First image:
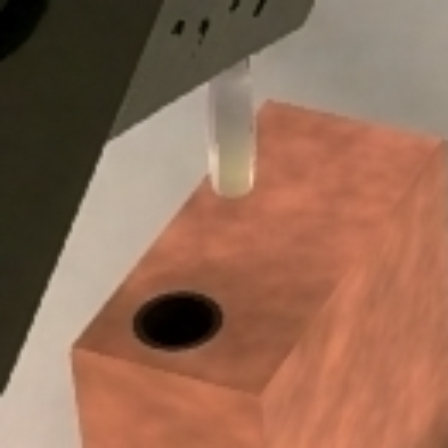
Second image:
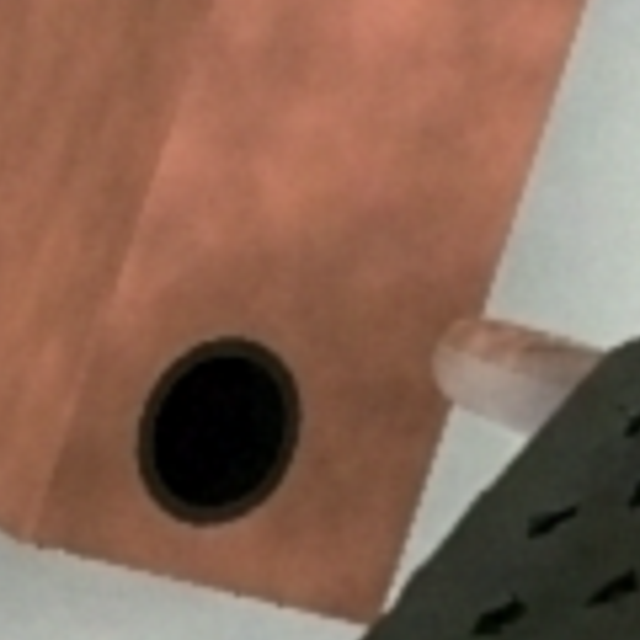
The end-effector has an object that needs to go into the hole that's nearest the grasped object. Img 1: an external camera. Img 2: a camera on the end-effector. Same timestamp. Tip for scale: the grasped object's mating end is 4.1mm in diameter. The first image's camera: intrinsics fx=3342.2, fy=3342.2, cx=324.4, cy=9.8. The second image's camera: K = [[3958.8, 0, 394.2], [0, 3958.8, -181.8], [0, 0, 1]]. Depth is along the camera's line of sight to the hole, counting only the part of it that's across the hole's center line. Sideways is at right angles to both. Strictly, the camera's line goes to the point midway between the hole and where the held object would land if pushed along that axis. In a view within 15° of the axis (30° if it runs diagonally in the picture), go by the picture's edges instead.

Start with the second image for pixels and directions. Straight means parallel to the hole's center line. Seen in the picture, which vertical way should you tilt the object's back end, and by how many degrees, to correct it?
Down, 5°
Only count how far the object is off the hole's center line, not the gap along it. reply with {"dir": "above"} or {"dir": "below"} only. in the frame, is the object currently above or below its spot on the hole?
{"dir": "above"}
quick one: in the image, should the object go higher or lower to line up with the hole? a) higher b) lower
b
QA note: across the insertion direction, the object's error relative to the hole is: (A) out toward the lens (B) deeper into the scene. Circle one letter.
B
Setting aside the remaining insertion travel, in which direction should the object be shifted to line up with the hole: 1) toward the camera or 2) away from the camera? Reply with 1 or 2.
1
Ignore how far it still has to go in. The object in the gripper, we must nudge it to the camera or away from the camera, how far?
To the camera, 2 mm.
